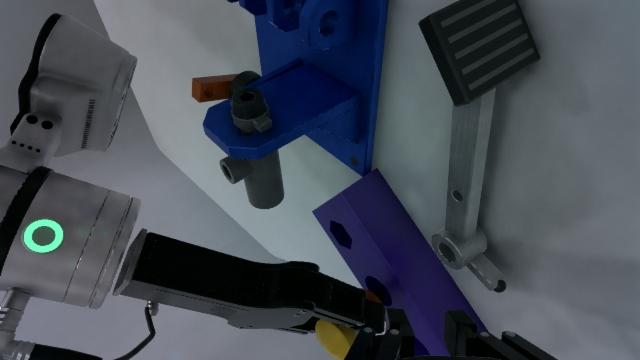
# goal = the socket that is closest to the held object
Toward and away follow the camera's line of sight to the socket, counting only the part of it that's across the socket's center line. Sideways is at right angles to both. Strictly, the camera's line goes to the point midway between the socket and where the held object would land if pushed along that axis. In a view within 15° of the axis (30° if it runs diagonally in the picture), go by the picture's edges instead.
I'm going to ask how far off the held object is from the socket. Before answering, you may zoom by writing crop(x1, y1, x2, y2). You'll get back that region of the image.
crop(280, 210, 430, 360)
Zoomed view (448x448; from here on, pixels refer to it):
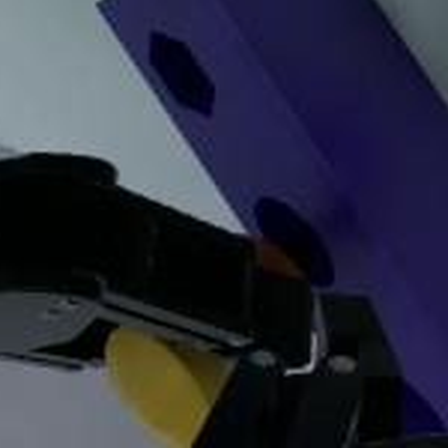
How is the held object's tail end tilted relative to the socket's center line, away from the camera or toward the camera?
toward
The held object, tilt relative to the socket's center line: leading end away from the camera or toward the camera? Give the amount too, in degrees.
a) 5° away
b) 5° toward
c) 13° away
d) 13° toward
c
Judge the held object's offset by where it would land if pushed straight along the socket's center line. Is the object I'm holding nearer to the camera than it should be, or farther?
It's nearer than it should be.
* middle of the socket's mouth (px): (293, 242)
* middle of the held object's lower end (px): (301, 250)
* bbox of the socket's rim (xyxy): [254, 196, 334, 287]
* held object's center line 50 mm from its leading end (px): (162, 386)
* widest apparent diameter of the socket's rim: 113 px
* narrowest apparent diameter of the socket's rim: 45 px
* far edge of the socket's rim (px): (277, 256)
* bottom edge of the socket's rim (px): (330, 286)
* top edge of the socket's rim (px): (257, 199)
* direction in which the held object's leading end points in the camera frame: [0.67, -0.38, 0.64]
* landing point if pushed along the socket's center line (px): (312, 240)
